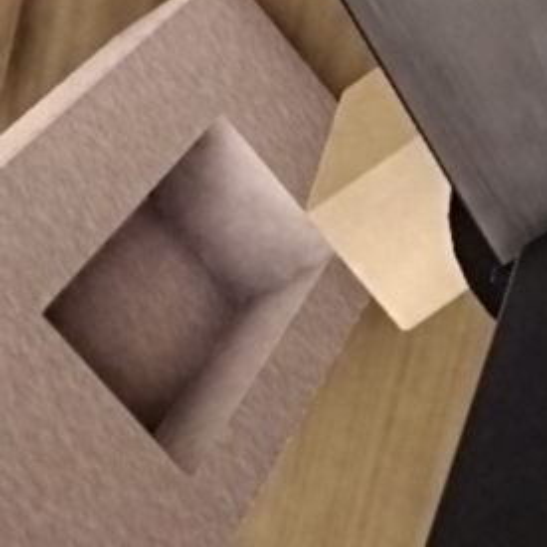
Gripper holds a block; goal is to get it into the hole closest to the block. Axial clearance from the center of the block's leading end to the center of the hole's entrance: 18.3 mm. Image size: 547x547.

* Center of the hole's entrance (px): [207, 277]
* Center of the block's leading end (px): [369, 203]
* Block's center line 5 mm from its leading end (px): [412, 173]
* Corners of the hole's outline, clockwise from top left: [221, 112], [336, 249], [190, 480], [40, 313]
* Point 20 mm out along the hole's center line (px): [359, 184]
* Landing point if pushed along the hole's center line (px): [233, 285]
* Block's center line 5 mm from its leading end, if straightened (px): [408, 179]
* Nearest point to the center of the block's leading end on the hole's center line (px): [345, 193]
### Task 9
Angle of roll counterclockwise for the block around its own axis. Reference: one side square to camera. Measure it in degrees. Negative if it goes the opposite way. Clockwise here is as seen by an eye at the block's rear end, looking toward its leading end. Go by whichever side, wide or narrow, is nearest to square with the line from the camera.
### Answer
18
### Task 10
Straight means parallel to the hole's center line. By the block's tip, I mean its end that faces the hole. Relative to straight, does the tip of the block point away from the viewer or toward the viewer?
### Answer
toward
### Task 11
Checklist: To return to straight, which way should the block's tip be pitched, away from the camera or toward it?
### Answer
The tip should be pitched 16° away from the camera.
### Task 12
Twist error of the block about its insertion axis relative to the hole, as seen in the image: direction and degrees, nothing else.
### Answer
counterclockwise 3°
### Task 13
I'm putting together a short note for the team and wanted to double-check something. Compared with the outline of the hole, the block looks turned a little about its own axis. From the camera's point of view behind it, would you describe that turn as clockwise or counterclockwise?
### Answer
Counterclockwise
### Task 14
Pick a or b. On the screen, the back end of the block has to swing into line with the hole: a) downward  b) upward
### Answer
a
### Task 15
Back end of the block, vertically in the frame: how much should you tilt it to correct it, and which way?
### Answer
4°, down
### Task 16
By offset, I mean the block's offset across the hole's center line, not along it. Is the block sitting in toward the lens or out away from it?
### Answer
out
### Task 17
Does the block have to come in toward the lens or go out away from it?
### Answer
in
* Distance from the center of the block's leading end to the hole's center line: 3.3 mm
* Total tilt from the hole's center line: 16°
